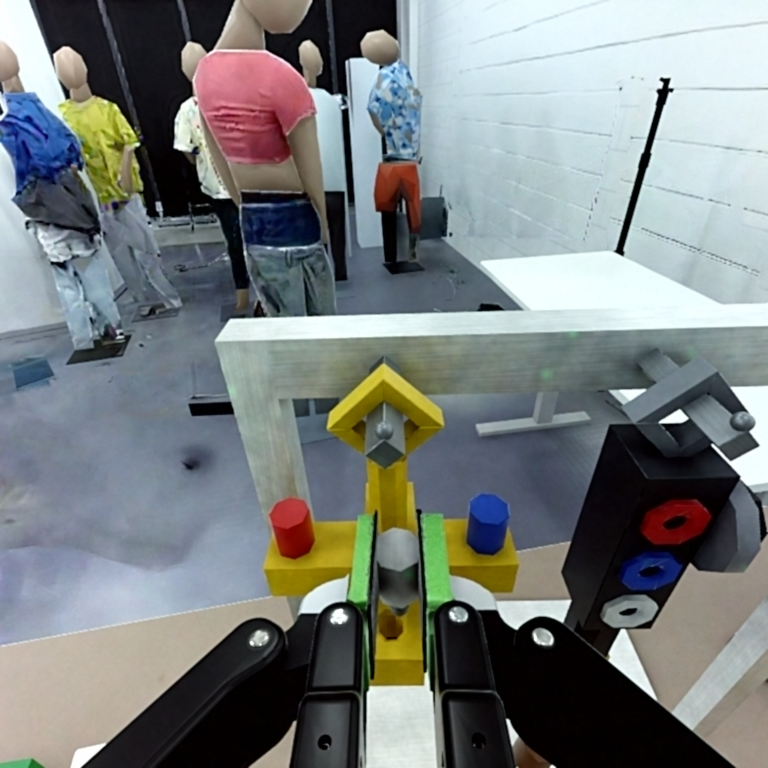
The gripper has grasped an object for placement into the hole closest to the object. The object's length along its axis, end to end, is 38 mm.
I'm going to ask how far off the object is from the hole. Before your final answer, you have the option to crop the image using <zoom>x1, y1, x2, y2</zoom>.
<zoom>340, 530, 450, 640</zoom>
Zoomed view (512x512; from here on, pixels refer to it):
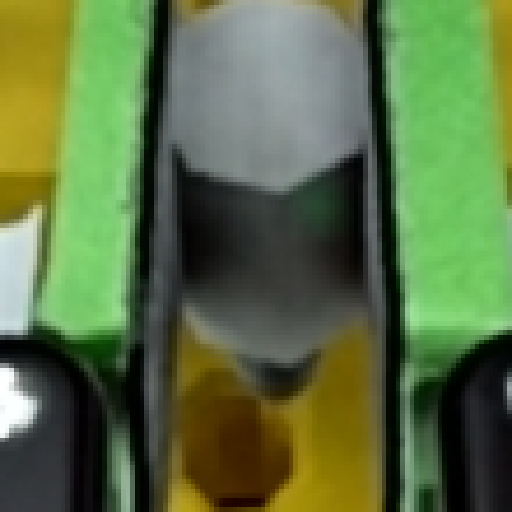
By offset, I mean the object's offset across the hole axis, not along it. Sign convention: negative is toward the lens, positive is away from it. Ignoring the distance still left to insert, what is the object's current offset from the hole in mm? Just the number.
2.7
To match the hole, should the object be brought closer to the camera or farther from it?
Closer
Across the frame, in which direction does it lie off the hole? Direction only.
right
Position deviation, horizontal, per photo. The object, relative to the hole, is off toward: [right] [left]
Right
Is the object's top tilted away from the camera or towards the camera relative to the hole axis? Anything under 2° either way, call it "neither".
neither
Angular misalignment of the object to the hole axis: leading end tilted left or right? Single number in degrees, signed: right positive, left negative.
0.6
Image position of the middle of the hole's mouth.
(238, 442)
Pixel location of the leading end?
(277, 385)
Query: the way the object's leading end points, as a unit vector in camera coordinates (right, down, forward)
[0.04, 0.84, 0.53]
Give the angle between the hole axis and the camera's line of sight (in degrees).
27.3
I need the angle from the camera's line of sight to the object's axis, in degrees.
29.6
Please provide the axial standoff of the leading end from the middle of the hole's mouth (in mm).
3.3
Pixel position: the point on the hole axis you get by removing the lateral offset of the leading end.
(237, 420)
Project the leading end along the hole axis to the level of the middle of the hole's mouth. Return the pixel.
(278, 407)
